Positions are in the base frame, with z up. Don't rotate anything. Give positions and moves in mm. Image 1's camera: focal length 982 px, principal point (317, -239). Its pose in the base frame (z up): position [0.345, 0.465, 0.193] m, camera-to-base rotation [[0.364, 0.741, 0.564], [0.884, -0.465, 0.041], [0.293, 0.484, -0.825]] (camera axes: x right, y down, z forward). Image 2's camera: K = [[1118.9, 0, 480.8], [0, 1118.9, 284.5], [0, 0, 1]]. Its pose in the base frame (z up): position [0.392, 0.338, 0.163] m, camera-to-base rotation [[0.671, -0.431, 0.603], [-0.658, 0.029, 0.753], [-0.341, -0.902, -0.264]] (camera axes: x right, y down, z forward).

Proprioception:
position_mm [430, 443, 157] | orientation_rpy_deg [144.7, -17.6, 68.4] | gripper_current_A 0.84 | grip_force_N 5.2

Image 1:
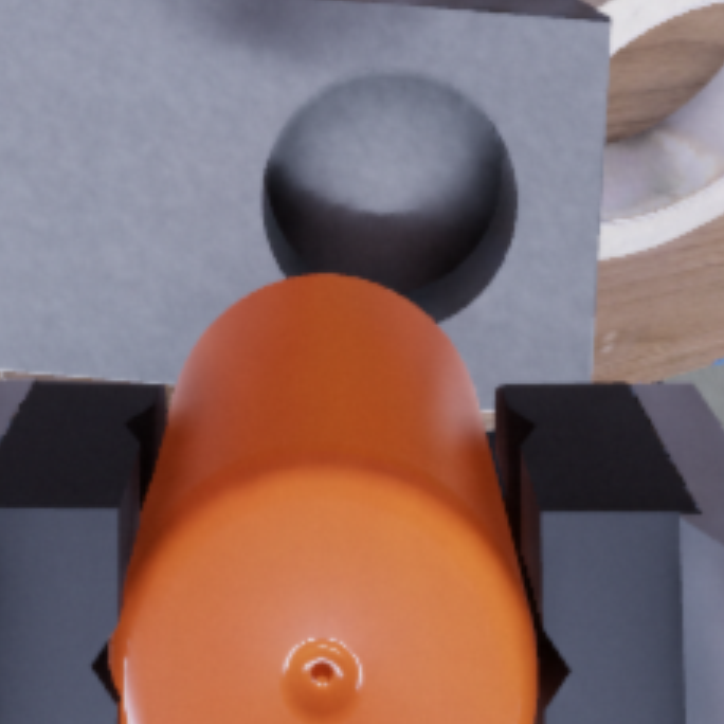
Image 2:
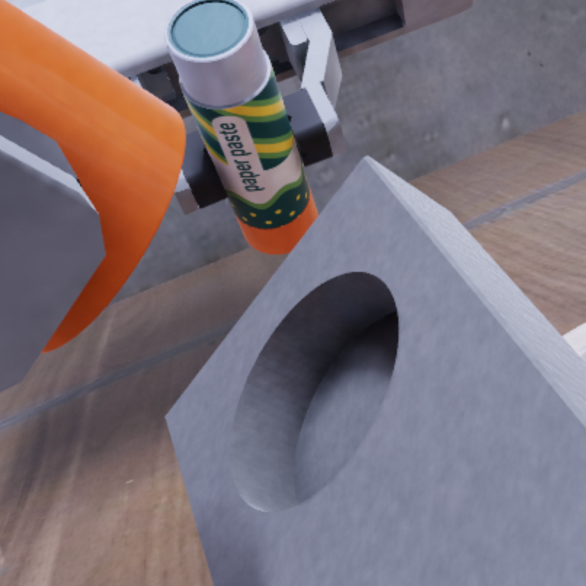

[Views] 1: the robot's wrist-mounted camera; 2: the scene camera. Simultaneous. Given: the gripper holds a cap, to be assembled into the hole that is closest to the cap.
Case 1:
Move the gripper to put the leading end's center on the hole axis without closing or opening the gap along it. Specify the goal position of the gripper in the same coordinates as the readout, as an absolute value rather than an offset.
[428, 454, 155]
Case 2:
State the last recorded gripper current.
0.84 A
